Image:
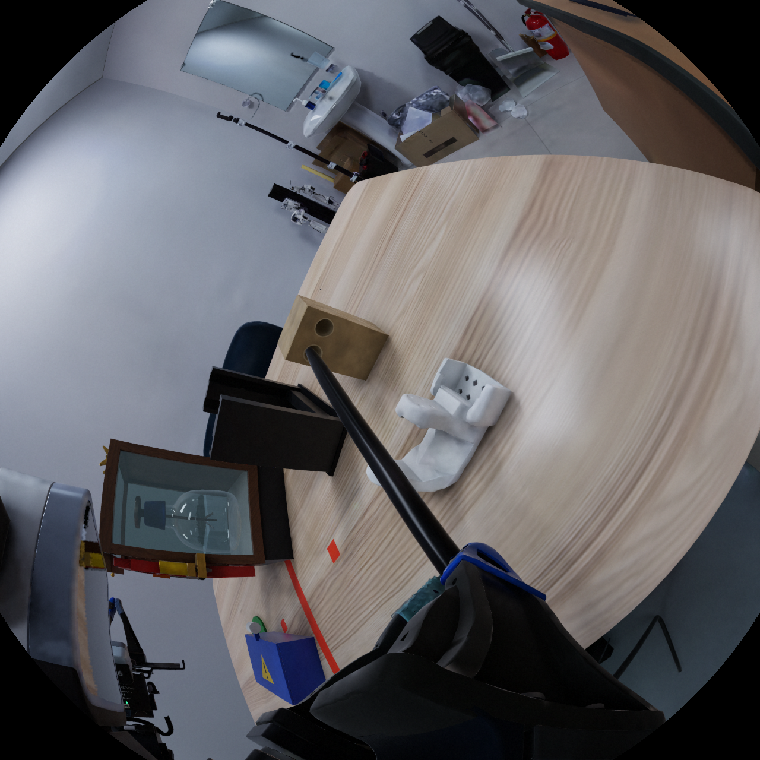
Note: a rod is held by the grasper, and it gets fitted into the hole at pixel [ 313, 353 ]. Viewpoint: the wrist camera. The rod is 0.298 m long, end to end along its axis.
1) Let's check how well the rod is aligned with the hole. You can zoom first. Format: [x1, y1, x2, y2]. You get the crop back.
[280, 290, 380, 390]
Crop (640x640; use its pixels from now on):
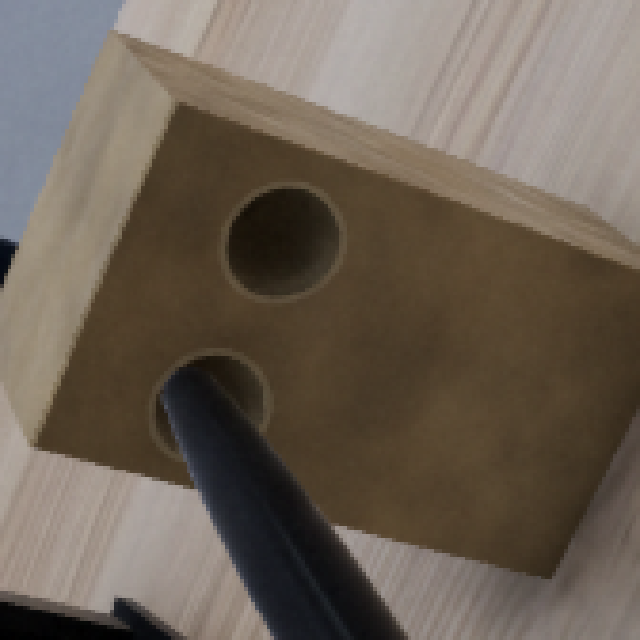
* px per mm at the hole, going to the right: 7.2
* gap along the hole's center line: 15.9 mm
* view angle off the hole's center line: 29.6 degrees
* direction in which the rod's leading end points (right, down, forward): [-0.43, -0.48, 0.76]
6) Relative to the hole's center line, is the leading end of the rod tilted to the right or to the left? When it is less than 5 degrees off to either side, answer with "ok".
ok
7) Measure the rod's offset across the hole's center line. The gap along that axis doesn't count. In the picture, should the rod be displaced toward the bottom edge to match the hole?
Yes
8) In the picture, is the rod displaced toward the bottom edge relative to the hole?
No
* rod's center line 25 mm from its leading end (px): [239, 473]
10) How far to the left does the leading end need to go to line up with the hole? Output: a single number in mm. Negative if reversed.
-6.3
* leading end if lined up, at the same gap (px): [244, 458]
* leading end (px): [187, 388]
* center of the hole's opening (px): [210, 408]
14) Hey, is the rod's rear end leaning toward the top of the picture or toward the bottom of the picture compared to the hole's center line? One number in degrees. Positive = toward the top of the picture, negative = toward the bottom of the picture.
0.6
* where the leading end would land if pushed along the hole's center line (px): [156, 340]
